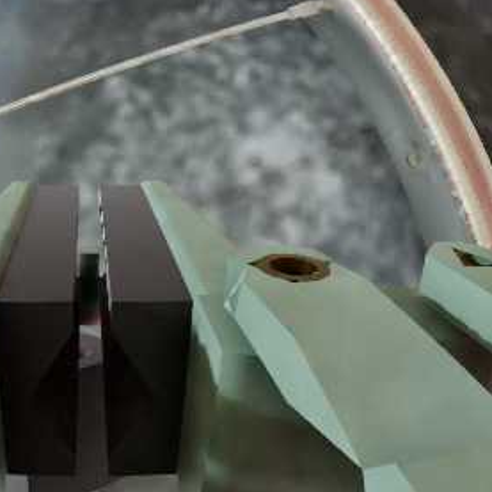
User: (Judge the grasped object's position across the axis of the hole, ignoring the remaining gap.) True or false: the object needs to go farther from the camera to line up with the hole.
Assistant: True

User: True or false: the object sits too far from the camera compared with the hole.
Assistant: False

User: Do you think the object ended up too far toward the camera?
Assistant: Yes

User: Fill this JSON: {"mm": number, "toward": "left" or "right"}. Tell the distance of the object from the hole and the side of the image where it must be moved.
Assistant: {"mm": 3, "toward": "left"}

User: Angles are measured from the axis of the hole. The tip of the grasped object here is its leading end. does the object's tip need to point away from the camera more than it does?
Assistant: yes
